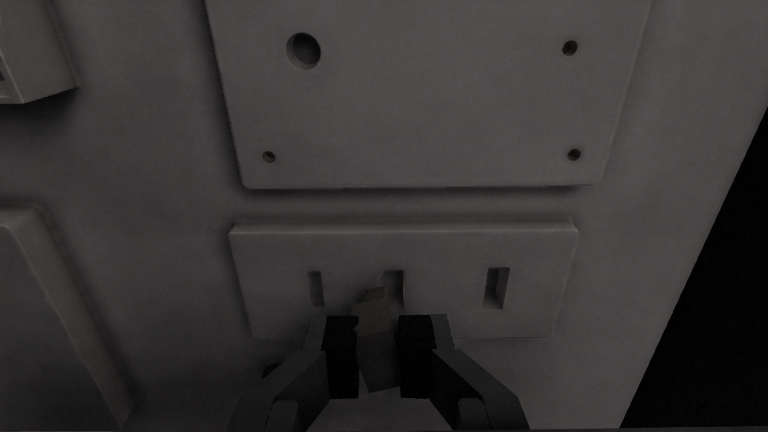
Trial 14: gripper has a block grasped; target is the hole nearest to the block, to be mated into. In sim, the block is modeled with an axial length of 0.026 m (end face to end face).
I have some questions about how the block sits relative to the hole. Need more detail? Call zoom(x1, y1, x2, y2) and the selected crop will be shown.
zoom(290, 240, 460, 410)
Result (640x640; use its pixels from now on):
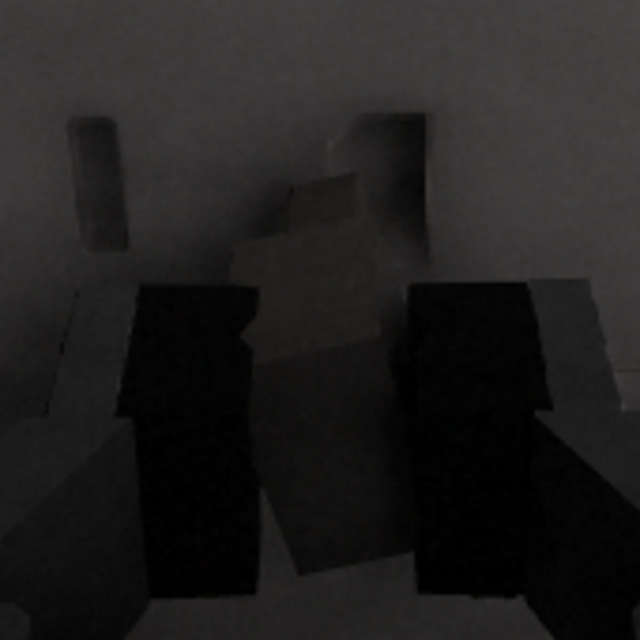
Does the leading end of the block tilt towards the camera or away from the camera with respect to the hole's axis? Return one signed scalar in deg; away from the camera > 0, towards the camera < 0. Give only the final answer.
6
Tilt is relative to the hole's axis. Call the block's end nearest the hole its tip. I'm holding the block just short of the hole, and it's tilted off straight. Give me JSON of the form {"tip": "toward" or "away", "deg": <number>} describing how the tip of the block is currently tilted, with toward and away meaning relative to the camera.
{"tip": "away", "deg": 6}
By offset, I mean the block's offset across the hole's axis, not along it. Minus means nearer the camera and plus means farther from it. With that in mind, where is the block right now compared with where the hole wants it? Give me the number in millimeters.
+1.5 mm
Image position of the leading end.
(337, 254)
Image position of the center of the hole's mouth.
(380, 191)
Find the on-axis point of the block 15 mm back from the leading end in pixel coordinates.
(337, 365)
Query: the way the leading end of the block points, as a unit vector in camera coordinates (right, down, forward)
[-0.01, -0.40, 0.92]
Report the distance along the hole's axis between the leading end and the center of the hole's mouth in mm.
7.1 mm
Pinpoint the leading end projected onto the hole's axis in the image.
(381, 242)
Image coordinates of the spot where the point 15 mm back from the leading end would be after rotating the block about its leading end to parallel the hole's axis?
(336, 380)
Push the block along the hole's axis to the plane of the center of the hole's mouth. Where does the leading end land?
(338, 203)
